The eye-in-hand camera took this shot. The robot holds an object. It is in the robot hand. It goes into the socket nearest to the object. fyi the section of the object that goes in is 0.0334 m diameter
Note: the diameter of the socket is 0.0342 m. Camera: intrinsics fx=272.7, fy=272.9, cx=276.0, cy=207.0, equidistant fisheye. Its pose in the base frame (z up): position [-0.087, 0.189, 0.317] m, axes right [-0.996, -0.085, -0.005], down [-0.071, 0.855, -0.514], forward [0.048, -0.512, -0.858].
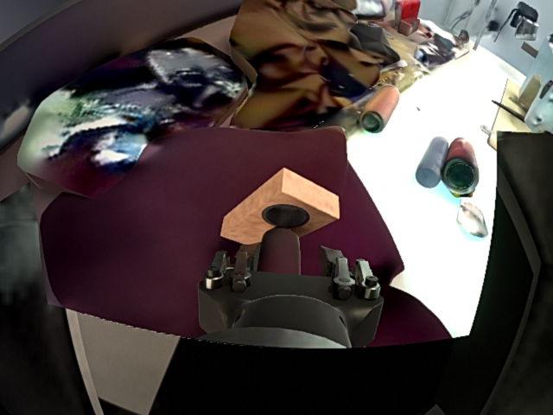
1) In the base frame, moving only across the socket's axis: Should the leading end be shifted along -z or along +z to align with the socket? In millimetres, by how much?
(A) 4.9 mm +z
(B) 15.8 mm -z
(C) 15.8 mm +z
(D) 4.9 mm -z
C
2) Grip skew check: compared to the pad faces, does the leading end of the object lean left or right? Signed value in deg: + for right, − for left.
0
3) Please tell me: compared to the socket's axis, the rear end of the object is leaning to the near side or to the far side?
near side
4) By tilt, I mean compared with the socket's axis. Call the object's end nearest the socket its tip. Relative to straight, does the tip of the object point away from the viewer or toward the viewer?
away
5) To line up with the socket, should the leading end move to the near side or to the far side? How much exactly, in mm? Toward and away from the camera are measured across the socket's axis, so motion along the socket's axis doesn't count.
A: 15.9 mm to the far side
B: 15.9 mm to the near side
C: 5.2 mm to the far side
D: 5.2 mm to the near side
B
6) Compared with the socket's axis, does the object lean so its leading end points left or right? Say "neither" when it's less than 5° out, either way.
neither
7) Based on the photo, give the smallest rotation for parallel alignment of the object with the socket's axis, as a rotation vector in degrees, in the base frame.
[-13, 0, 0]
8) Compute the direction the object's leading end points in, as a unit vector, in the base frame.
[0.01, -0.98, -0.22]
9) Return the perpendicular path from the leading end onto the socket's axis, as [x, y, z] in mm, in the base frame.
[-2.8, 0.0, 15.8]
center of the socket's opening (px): [285, 216]
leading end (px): [281, 231]
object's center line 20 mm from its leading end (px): [279, 250]
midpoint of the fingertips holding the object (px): [290, 247]
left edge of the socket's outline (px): [265, 215]
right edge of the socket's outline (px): [305, 218]
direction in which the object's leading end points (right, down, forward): [0.08, -0.72, 0.69]
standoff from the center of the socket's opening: 6.6 mm
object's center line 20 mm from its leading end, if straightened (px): [279, 252]
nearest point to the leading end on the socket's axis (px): [284, 223]
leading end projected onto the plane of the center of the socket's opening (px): [281, 225]
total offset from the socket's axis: 16.1 mm
